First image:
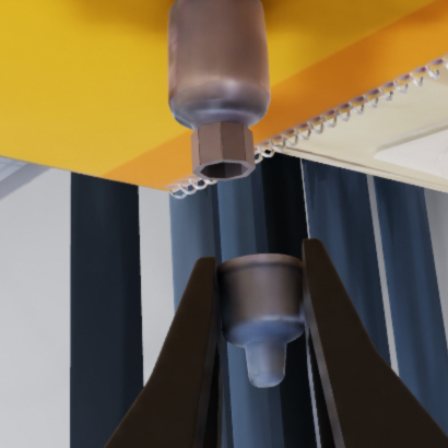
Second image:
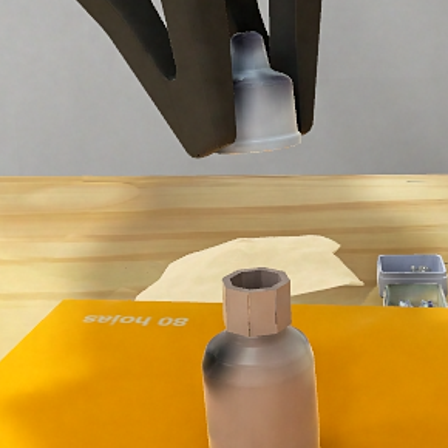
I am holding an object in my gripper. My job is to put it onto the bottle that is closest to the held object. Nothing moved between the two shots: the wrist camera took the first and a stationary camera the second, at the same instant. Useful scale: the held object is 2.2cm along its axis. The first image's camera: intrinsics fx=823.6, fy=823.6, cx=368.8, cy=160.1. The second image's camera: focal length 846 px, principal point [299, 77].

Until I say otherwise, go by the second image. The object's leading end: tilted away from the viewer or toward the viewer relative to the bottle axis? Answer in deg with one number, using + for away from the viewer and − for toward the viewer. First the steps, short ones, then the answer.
If it were straight, the object would be seen about 78° from end-on
It's seen about 84° from end-on
Its tail end leans 84 - 78 = 6° away from the viewer, so its leading end points toward the viewer
Answer: -6

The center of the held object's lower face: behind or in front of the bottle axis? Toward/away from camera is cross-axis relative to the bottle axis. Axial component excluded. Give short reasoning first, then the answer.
The second image: leading end at [257, 147], bottle at [255, 279]
The first image: leading end at [259, 269], bottle at [224, 170]
Let g be the gap along the axis, d the offset away from the second image's camera, and s the offset to the right in the second image
s ≈ 1.2 mm
In the second image it looks 24.5 mm out along the axis: 0.93 g + 0.36 d = 24.5
In the first image it looks 19.2 mm out along the axis: 0.94 g - 0.3 d + 0.18 s = 19.2
Solving: g = 23.0 mm, d = 8.7 mm
Answer: behind

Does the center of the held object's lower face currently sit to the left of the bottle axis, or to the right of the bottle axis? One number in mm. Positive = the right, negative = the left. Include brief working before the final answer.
Leading end at [257, 147], bottle at [255, 279]
Gap along the axis ≈ 23.0 mm
Pushed straight on, it lands at [261, 263]
Its miss has a component of 6.2 px to the right
Scale that way ≈ 5.28 px/mm
Offset = 6.2 / 5.28 = 1.2 mm
Answer: 1.2
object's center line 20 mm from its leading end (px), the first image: [266, 373]
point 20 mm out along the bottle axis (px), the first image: [230, 264]
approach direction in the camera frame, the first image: [-0.12, -0.93, 0.34]
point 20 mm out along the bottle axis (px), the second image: [252, 173]
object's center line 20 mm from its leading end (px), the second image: [246, 43]
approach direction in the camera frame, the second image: [0.03, 0.99, 0.13]
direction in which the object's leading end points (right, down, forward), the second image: [0.11, 0.99, 0.03]
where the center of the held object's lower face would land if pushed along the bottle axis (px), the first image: [250, 157]

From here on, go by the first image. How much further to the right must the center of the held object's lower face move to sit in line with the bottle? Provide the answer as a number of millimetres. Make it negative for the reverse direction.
-5.5
